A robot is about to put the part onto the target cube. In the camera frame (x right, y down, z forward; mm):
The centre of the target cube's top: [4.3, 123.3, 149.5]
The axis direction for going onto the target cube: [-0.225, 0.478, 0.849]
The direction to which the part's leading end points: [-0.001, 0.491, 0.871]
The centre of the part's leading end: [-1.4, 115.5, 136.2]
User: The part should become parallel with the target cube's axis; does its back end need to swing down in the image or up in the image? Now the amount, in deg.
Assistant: 0.0°
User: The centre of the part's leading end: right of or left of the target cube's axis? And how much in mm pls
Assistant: 9 mm left
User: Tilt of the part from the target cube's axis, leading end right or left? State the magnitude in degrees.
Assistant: 12.9° right
